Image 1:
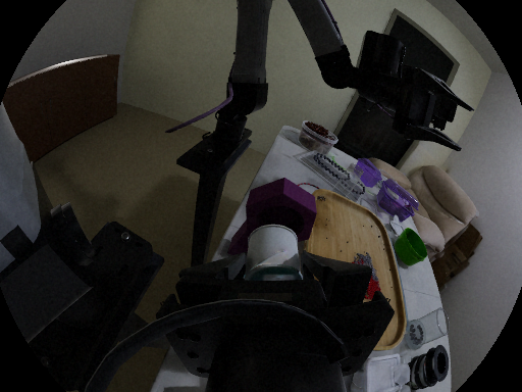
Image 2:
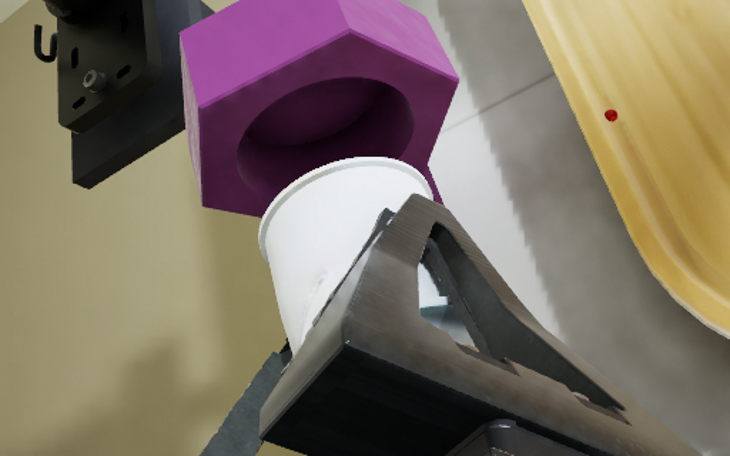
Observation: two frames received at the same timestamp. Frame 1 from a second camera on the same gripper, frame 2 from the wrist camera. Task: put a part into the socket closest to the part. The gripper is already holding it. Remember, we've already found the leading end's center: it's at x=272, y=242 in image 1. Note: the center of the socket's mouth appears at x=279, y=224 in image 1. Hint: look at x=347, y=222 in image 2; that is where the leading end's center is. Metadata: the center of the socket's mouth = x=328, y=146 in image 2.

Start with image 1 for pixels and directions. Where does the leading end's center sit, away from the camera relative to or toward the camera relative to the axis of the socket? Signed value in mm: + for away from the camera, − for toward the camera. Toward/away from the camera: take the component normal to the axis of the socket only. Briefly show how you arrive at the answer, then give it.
Image 1: leading end at x=272, y=242, socket at x=279, y=224
Image 2: leading end at x=347, y=222, socket at x=328, y=146
Let g be the gap along the axis, d the offset away from image 1's camera, and s the offset to the right in image 1
s ≈ -5.0 mm
In image 1 it looks 18.3 mm out along the axis: 0.73 g + 0.68 d + 0.01 s = 18.3
In image 2 it looks -2.4 mm across the axis (right is positive): 0.64 d + 0.77 s = -2.4
Solving: g = 23.0 mm, d = 2.3 mm
Answer: 2.3
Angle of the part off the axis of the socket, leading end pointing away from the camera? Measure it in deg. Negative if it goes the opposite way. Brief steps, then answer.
If it were straight, the part would be seen about 53° from end-on
It's seen about 47° from end-on
Its tail end leans 53 - 47 = 6° toward the camera, so its leading end points away from the camera
Answer: 6
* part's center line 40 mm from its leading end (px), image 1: x=272, y=276
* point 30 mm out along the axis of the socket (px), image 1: x=277, y=247
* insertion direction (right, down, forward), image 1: [0.14, -0.62, 0.77]
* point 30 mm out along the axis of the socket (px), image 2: x=360, y=232
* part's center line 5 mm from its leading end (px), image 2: x=352, y=236
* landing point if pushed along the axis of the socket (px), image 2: x=323, y=159
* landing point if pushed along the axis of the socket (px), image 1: x=274, y=225
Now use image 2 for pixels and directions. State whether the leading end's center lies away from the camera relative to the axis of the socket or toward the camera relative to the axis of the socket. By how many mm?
away, 5.0 mm
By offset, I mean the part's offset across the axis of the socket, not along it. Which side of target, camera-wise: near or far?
Far.
